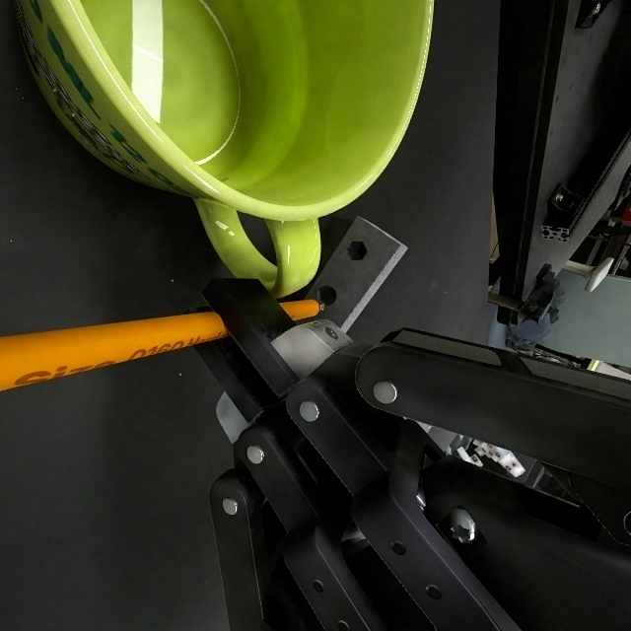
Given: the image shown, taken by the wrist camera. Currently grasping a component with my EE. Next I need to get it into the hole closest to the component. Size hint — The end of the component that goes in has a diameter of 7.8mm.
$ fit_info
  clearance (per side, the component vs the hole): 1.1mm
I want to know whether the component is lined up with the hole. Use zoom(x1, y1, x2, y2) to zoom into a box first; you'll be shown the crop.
zoom(270, 270, 370, 370)
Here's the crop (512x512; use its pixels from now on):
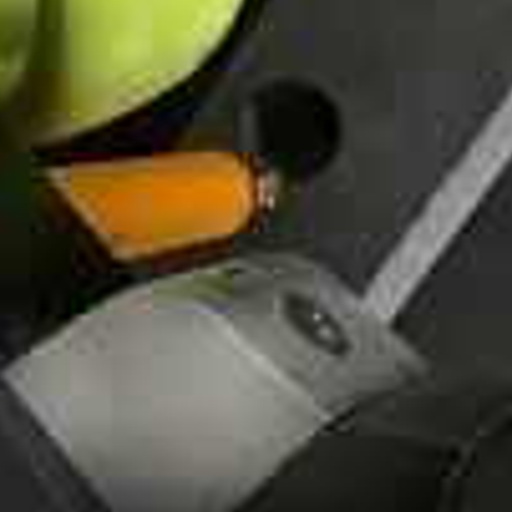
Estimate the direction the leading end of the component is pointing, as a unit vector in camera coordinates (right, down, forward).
[0.43, -0.11, 0.90]
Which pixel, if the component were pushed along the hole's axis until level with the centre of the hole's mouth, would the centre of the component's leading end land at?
[272, 179]
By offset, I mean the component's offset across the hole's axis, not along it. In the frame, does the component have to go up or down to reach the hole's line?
It has to go up in the frame.
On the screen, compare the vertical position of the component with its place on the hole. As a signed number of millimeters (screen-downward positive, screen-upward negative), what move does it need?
-3.7 mm
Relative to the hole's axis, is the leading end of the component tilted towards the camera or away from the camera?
towards
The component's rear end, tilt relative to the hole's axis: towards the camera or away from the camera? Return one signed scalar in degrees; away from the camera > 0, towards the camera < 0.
+3
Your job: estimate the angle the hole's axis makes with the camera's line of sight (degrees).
20°
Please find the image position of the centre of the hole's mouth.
[290, 131]
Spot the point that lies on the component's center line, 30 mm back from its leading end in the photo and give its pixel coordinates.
[107, 212]
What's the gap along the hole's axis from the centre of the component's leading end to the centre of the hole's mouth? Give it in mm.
2.5 mm
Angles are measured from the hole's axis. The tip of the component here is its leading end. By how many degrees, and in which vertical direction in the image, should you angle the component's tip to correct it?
5° up
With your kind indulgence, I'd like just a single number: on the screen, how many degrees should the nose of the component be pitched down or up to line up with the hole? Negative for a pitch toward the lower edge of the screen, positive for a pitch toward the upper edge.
+5°
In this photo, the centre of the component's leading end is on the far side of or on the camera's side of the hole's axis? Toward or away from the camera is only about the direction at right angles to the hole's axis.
far side
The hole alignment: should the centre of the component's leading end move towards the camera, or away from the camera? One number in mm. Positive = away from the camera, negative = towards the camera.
-3.7
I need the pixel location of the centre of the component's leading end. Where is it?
[263, 183]
